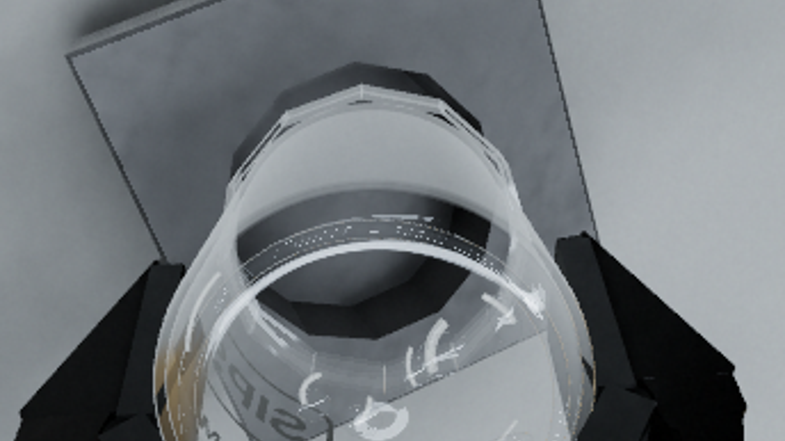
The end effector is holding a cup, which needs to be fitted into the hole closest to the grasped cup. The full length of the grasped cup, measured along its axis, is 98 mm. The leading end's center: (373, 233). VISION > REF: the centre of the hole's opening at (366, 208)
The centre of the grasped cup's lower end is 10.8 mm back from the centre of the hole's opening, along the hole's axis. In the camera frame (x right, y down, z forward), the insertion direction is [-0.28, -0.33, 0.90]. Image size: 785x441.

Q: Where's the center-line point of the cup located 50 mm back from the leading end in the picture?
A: (373, 302)
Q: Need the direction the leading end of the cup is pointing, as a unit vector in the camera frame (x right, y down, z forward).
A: [0.00, -0.35, 0.94]
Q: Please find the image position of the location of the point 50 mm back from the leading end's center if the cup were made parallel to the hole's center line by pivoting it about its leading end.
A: (439, 297)
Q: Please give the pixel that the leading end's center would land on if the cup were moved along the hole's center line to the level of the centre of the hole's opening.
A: (362, 223)
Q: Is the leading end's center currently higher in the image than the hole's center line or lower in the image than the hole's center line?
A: Lower
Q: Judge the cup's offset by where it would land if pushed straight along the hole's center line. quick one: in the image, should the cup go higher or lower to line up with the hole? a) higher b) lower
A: a
